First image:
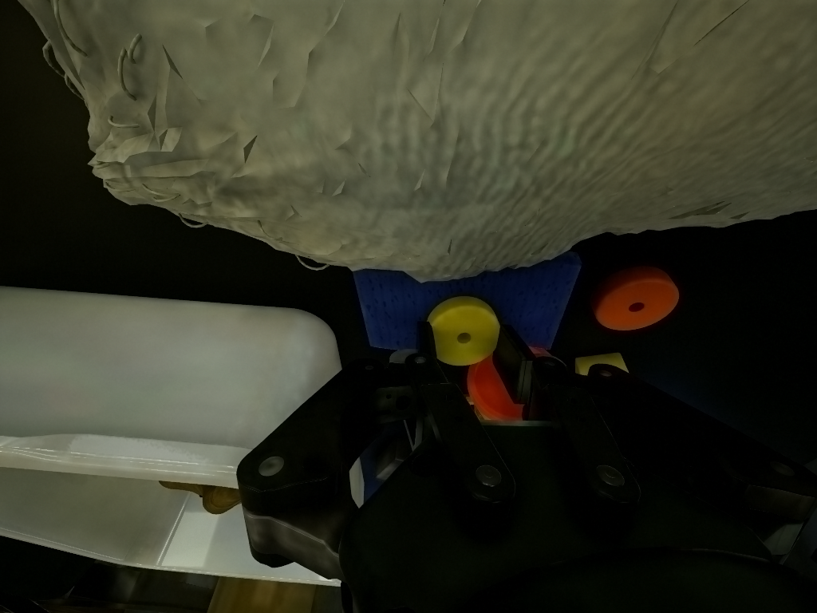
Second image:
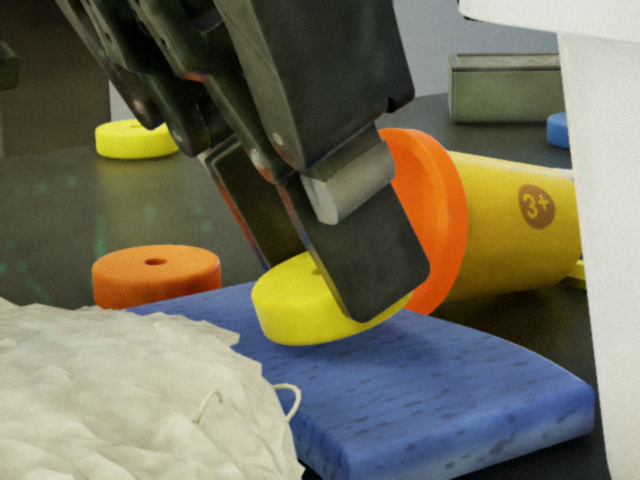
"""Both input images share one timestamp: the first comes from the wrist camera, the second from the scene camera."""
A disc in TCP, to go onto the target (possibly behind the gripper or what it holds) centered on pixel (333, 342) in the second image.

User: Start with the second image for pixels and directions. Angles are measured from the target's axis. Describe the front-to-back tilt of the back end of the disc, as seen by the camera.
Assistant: Leaning toward the camera
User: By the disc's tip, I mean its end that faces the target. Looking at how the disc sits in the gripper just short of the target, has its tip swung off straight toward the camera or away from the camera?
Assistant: Its tip has swung 2° away from the camera.
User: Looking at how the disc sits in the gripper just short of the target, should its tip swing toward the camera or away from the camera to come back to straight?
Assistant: Its tip should swing 2° toward the camera.
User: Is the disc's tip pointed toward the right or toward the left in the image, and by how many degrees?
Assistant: Toward the right, 16°
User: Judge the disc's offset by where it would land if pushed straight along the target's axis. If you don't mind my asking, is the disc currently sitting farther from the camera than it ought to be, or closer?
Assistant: farther
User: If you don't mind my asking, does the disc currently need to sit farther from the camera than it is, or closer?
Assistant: closer
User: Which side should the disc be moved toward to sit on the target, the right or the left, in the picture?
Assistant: left
